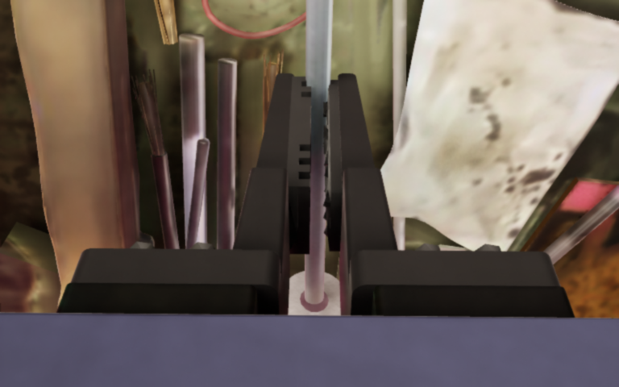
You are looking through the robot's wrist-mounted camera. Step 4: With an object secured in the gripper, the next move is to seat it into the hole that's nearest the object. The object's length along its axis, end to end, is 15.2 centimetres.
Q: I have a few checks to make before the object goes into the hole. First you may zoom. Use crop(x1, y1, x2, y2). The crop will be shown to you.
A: crop(240, 220, 380, 360)
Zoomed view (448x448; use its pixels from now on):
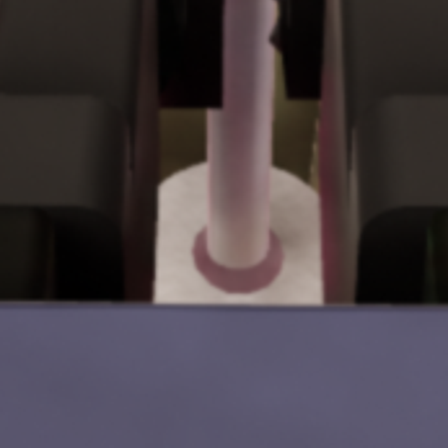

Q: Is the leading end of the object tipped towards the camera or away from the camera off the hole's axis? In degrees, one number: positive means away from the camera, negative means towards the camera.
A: -18

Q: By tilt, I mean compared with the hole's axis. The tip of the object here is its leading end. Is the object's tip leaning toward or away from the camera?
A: It's leaning toward the camera.

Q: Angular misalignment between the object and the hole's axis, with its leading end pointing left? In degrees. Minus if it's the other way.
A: -7

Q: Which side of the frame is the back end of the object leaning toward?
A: Left

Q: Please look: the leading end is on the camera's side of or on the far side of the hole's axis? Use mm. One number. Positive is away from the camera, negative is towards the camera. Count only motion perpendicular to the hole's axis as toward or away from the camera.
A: -1

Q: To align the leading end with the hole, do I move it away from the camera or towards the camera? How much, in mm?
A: 1 mm away
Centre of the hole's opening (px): x=238, y=254
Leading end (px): x=237, y=248
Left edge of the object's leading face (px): x=207, y=246
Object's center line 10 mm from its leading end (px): x=238, y=149
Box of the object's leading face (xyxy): [207, 229, 268, 268]
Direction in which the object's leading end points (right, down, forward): [0.00, 0.84, 0.54]
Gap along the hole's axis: 3 mm
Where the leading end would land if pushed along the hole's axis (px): x=234, y=264
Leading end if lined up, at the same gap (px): x=240, y=238
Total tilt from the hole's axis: 20°
